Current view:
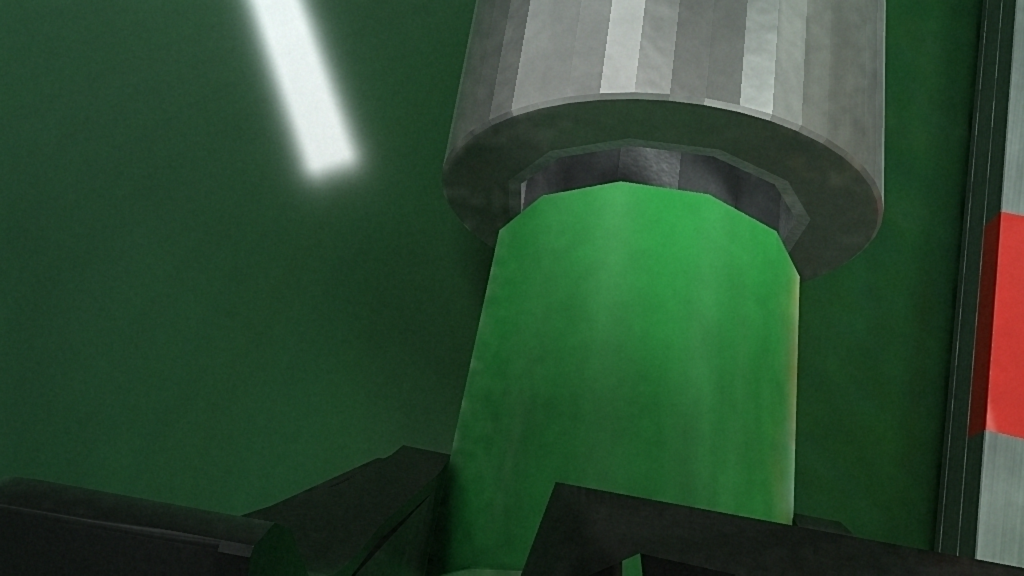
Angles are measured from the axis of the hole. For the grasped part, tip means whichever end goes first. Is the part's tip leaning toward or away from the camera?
It's leaning away from the camera.
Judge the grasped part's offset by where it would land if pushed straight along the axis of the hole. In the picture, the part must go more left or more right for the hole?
More right
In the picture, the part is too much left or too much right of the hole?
Too much left
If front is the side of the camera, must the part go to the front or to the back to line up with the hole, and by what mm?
To the back, 12.1 mm.
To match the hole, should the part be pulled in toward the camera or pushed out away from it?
Pushed out
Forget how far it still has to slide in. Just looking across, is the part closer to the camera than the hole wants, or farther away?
closer
